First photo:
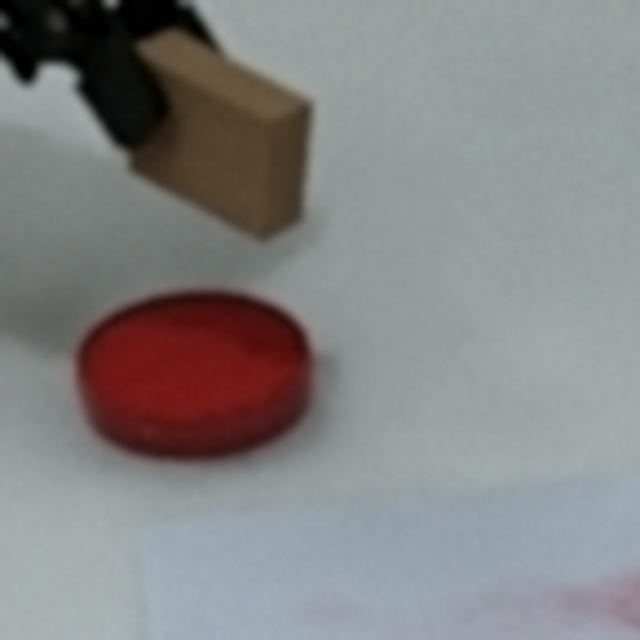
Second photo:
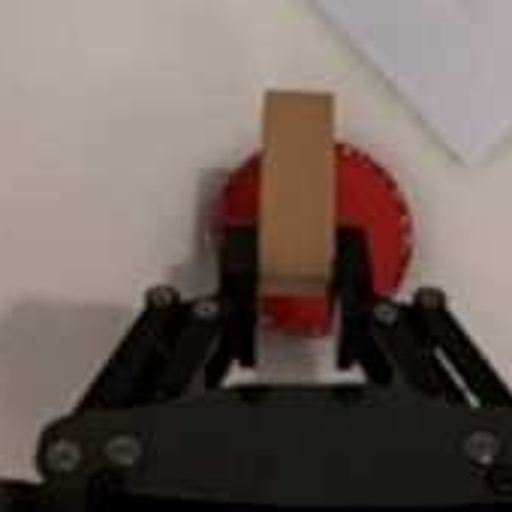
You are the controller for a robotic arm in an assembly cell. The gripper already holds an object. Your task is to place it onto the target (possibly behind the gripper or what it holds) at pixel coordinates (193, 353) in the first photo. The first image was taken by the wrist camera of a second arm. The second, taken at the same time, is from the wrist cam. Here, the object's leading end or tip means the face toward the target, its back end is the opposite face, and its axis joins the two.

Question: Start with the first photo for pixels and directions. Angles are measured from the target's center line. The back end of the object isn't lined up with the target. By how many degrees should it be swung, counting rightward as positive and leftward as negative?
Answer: -9°

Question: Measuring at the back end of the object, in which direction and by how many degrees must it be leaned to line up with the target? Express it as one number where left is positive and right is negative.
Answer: +9°

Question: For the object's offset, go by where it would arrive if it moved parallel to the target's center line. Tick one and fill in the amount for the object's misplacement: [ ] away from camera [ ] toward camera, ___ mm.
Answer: Away from camera, 7.5 mm

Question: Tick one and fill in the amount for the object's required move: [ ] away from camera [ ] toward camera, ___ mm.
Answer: Toward camera, 7.5 mm

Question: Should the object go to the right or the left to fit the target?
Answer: It should go to the left.
